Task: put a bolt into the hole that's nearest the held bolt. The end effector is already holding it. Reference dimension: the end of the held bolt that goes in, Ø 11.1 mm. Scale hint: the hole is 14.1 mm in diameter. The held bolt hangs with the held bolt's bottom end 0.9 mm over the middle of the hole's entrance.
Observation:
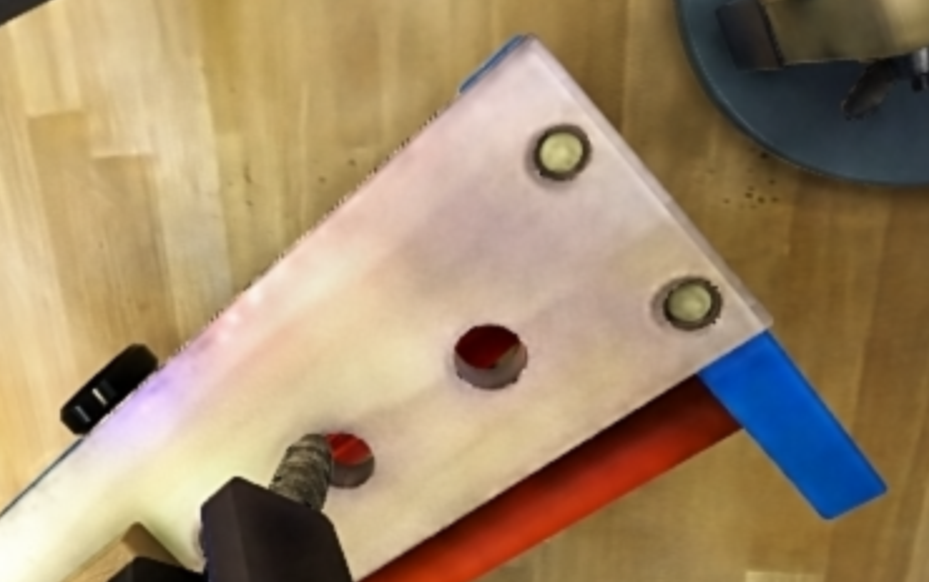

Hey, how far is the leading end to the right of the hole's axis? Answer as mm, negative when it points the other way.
-7.0
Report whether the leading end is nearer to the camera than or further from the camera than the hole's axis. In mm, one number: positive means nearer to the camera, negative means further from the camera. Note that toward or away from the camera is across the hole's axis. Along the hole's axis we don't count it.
1.2
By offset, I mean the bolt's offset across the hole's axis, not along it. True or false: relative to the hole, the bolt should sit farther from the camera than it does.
True
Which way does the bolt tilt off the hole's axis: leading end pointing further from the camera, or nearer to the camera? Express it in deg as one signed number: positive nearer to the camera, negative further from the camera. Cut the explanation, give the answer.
-5
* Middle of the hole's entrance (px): (343, 461)
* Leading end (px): (314, 449)
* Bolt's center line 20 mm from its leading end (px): (297, 493)
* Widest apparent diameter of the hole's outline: 63 px
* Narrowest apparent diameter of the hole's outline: 53 px
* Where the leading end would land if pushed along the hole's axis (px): (315, 447)
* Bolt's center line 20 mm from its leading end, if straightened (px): (295, 500)
